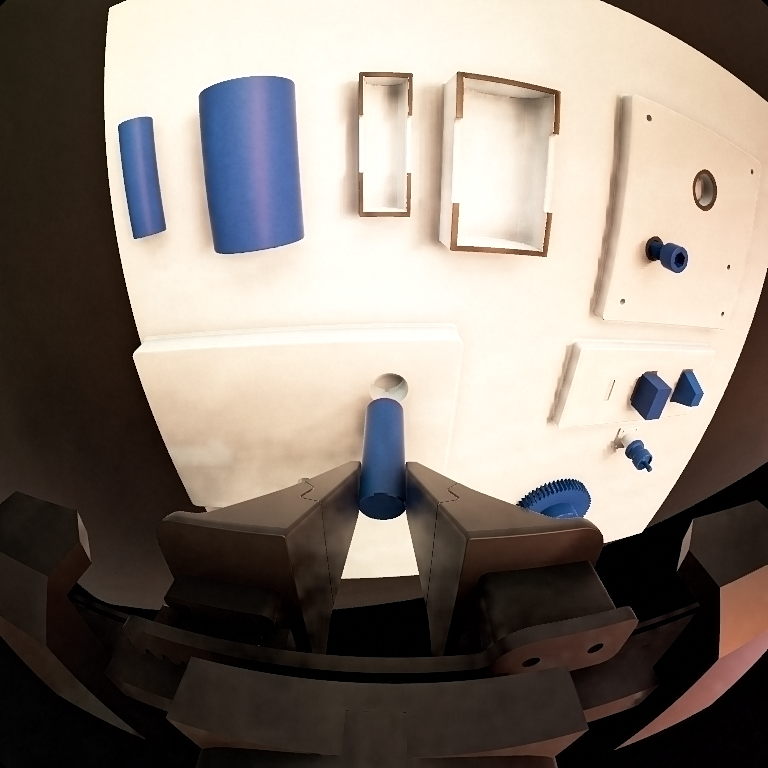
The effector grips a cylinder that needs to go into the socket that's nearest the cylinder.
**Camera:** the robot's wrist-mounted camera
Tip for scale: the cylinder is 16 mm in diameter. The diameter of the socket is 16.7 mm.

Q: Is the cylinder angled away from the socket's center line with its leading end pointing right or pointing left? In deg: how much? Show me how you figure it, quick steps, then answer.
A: Leading end at (384, 411)
30 mm back along its center line: (383, 465)
If it were straight, that would be at (390, 460)
The difference has a component of 7.6 px left
At about 2.75 px/mm, that's 7.6 / 2.75 = 2.8 mm
Its back end leans asin(2.8 / 30) = 5° that way, so its leading end points right
So: 5° right
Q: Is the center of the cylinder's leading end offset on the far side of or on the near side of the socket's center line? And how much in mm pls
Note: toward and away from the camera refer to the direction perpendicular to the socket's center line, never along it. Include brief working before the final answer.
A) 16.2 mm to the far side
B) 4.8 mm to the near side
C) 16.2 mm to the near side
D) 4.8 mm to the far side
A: Leading end at (384, 411), socket at (389, 390)
Gap along the axis ≈ 9.1 mm
Pushed straight in, it lands at (383, 399)
Its miss has a component of 8.9 px to the far side
Scale that way ≈ 1.87 px/mm
Offset = 8.9 / 1.87 = 4.8 mm
So: D
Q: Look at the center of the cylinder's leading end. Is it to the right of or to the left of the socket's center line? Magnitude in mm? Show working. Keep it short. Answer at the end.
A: Leading end at (384, 411), socket at (389, 390)
Gap along the axis ≈ 9.1 mm
Pushed straight in, it lands at (383, 399)
Its miss has a component of 6.8 px left
Scale that way ≈ 2.26 px/mm
Offset = 6.8 / 2.26 = 3.0 mm
So: 3.0 mm left
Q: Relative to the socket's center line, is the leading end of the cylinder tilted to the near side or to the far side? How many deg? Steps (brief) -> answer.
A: If it were straight, the cylinder would be seen about 37° from end-on
It's seen about 41° from end-on
Its back end leans 41 - 37 = 4° to the far side, so its leading end points to the near side
So: 4° to the near side
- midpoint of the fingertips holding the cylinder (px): (386, 470)
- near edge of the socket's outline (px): (387, 373)
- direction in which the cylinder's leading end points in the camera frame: [0.02, -0.59, 0.80]
